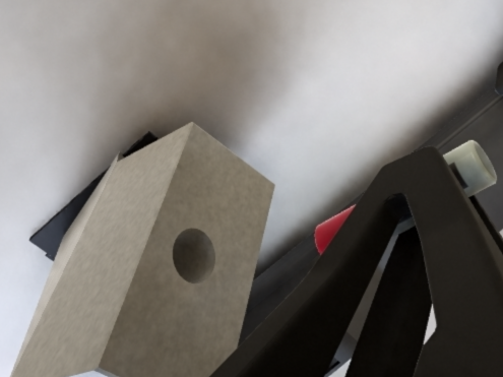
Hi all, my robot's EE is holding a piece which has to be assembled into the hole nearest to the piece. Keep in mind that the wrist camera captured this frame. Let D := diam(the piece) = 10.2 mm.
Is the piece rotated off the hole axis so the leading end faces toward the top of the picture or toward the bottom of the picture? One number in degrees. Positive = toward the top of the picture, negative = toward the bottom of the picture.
-9

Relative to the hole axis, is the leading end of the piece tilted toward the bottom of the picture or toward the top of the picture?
down

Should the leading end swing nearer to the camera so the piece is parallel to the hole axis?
no

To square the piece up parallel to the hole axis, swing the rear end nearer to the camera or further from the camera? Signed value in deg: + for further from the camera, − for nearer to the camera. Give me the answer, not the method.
-10

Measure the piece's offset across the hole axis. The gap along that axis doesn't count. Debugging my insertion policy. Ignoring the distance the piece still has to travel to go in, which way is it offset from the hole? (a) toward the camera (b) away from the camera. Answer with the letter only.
b

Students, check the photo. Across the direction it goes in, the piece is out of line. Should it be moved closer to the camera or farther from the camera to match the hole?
Closer

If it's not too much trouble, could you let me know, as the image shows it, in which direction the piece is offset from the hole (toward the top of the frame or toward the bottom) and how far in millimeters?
Toward the bottom of the frame, 8.4 mm

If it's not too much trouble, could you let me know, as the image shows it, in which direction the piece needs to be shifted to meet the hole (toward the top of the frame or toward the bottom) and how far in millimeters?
Toward the top of the frame, 8.4 mm
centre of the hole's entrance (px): (194, 255)
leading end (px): (323, 248)
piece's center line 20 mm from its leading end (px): (392, 210)
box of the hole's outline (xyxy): [172, 228, 215, 283]
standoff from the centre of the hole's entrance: 34.9 mm
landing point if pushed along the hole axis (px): (223, 280)
